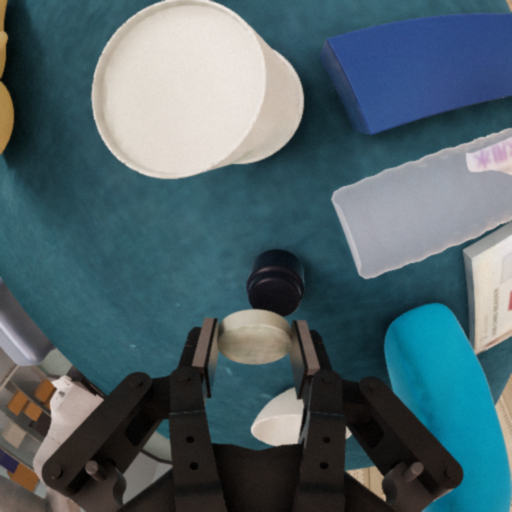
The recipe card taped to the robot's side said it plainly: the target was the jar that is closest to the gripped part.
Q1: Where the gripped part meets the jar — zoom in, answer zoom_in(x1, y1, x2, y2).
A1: zoom_in(180, 250, 320, 390)
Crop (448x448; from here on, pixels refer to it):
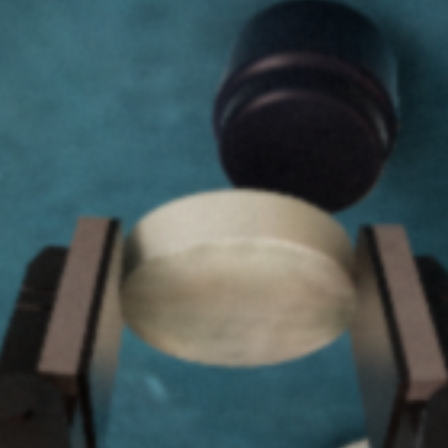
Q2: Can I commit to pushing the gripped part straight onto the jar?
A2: No. Tilt the gripped part's back end 9 deg to the left and 7 deg nearer to the camera, pivoting on its leading end. Shift the gripped part 8 mm to the right and 2 mm further from the camera. Then push it straight on.
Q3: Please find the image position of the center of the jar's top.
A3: (300, 160)
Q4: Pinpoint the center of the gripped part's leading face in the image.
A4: (238, 262)
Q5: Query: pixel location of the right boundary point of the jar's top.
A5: (383, 173)
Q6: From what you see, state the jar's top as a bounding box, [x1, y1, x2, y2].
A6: [217, 92, 383, 220]
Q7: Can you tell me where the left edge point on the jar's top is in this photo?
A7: (216, 146)
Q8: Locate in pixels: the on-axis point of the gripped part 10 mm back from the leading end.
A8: (238, 310)
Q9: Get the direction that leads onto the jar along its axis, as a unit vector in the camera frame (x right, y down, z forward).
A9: [0.14, -0.50, 0.86]
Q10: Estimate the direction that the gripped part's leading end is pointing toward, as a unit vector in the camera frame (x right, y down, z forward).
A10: [-0.01, -0.61, 0.79]
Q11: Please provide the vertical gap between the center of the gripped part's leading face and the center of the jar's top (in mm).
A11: 33 mm
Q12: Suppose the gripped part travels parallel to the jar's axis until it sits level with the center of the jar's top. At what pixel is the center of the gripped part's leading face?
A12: (261, 145)
